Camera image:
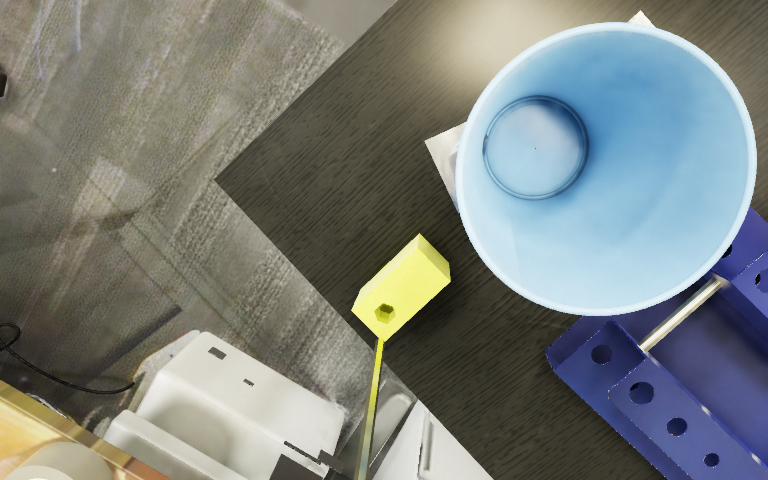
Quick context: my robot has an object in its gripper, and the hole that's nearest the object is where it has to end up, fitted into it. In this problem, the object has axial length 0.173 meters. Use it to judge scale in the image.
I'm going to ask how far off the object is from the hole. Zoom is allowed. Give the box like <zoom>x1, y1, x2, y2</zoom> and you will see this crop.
<zoom>330, 270, 430, 370</zoom>
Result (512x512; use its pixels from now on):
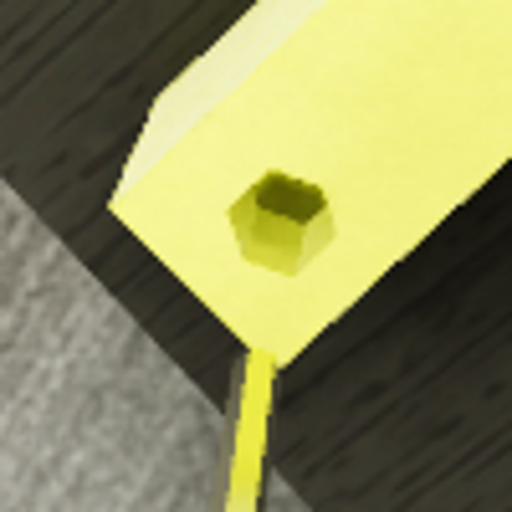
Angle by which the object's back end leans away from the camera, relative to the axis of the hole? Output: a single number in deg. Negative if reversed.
8
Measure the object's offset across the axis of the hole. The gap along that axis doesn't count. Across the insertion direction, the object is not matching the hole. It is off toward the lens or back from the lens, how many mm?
Back from the lens, 8.6 mm.
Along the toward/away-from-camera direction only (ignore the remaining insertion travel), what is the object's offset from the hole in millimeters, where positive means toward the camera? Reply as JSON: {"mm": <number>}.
{"mm": -8.6}
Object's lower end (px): x=258, y=364
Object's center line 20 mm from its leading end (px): x=236, y=476
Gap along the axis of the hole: 15.5 mm
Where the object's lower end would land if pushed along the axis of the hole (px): x=273, y=307
